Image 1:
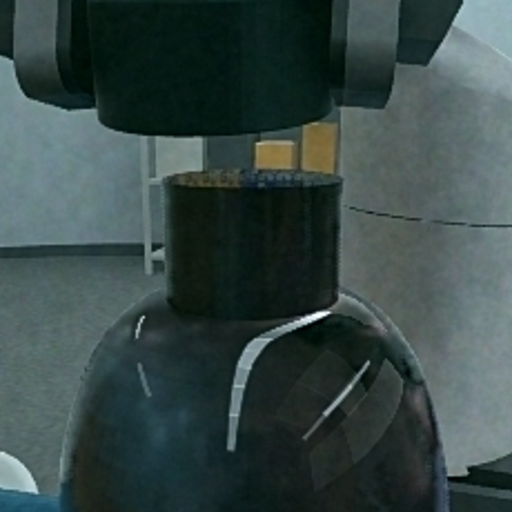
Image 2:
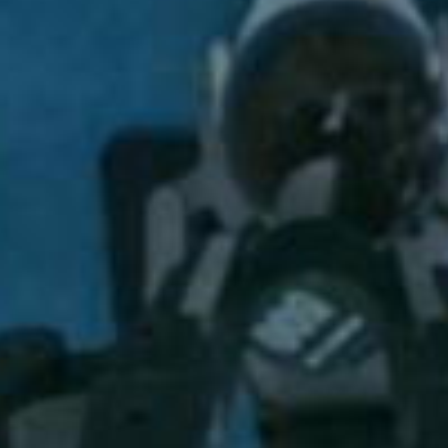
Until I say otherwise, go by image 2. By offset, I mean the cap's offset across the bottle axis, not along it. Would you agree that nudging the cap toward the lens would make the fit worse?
No
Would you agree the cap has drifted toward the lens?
No
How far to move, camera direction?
8.1 mm toward the camera.
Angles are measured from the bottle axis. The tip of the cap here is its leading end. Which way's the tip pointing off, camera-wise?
Toward the camera.
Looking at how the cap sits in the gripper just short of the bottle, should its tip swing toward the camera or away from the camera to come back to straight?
Its tip should swing 14° away from the camera.
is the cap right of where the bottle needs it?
no
